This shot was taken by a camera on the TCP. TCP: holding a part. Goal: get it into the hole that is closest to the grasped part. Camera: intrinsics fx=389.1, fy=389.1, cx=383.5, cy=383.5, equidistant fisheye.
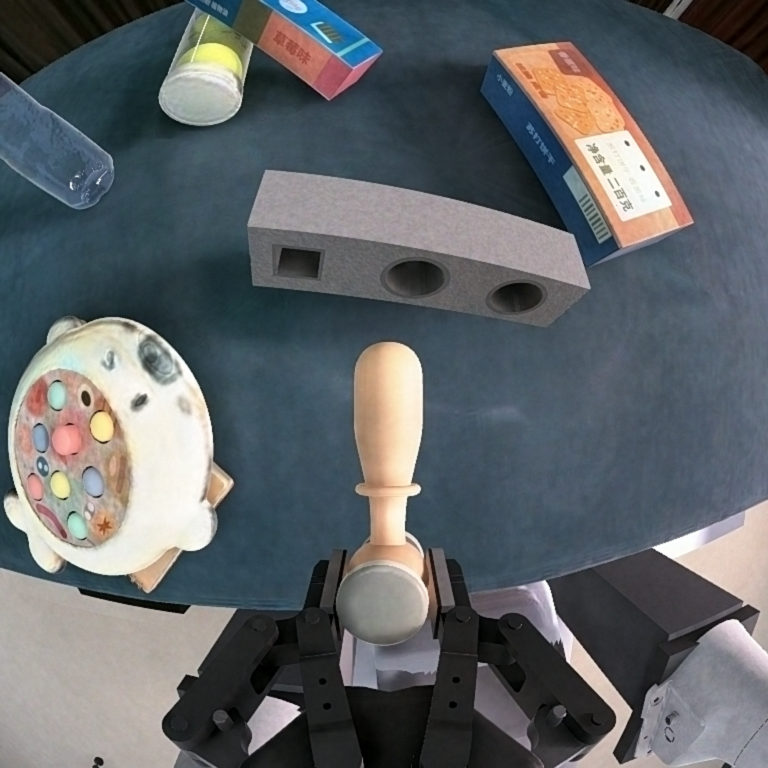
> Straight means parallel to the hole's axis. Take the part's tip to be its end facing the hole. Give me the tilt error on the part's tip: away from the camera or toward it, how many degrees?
Toward the camera, 12°
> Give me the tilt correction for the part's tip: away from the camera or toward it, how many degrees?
Away from the camera, 12°
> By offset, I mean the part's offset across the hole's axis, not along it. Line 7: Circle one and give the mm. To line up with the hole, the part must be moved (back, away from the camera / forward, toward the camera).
Back, away from the camera, 7.0 mm
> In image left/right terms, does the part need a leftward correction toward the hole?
No
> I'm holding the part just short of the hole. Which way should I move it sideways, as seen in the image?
Right.
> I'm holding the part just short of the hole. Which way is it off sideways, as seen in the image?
Left.
